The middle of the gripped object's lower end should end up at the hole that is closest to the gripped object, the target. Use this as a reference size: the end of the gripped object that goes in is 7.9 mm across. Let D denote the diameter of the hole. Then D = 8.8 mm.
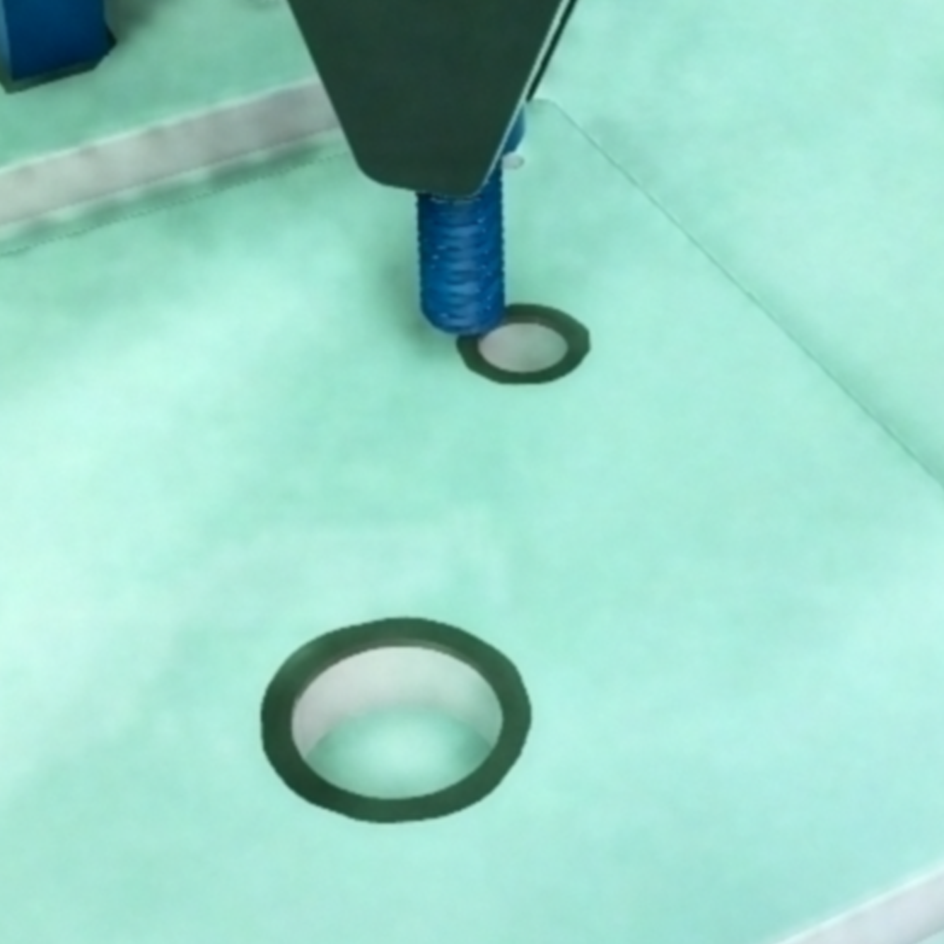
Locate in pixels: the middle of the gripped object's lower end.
(463, 310)
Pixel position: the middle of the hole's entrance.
(523, 343)
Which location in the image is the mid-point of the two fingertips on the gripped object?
(459, 144)
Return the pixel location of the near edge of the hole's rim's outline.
(524, 372)
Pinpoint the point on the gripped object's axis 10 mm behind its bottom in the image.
(460, 222)
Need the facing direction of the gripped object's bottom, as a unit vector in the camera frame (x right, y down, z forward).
[0.02, 0.86, 0.51]
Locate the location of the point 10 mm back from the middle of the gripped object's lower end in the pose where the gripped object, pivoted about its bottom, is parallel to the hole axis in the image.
(460, 223)
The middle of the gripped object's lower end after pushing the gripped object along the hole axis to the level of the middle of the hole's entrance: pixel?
(464, 377)
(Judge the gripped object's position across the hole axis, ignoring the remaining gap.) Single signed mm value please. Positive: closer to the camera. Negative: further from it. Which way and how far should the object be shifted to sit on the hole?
-5.0
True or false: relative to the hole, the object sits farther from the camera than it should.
False
